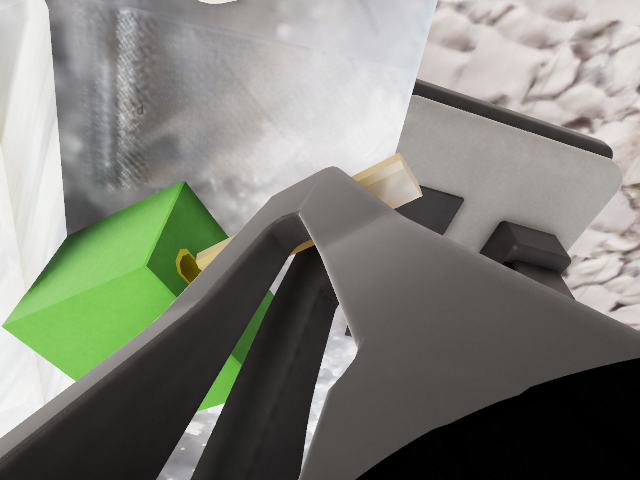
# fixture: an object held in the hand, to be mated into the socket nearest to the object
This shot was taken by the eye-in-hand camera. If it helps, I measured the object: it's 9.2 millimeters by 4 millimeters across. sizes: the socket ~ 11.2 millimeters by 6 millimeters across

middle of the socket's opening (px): [198, 277]
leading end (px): [212, 269]
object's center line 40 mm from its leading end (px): [390, 184]
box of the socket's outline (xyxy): [179, 253, 215, 301]
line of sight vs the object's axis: 56 degrees
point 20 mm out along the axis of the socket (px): [283, 243]
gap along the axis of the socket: 4 mm
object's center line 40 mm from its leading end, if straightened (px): [397, 195]
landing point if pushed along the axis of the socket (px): [198, 275]
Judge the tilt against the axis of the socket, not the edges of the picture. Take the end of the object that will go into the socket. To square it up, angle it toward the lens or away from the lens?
Toward the lens
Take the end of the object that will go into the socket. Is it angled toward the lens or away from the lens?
Away from the lens
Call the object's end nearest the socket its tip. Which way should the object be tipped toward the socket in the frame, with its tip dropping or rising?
rising
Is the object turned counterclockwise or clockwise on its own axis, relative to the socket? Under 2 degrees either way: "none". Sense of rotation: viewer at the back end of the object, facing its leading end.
counterclockwise
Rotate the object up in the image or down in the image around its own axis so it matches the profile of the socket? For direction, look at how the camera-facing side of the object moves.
up
